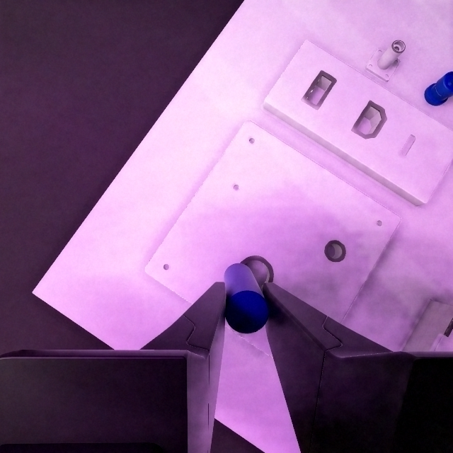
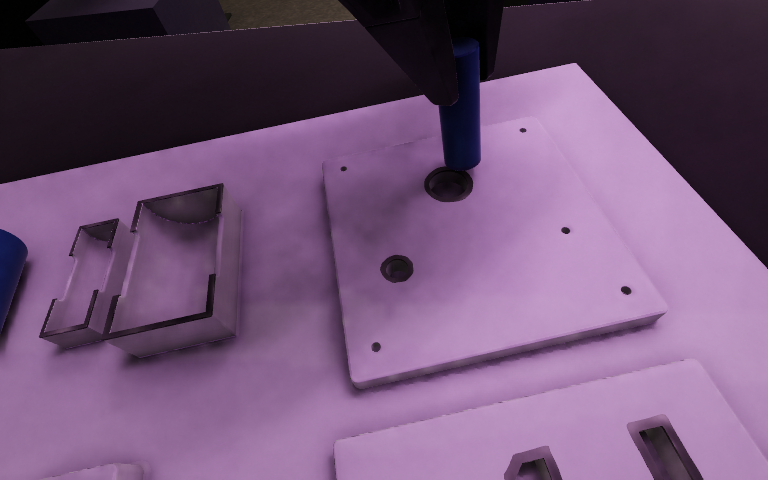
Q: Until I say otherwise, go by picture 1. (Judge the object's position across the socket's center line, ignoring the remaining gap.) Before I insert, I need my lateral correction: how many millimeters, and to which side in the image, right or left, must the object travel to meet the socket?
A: 10.1 mm, right
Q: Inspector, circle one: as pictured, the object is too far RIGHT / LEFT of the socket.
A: Left
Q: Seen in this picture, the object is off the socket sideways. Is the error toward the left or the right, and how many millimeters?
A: Toward the left, 10.1 mm
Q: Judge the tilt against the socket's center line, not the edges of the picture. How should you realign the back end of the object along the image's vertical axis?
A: Tilt it up
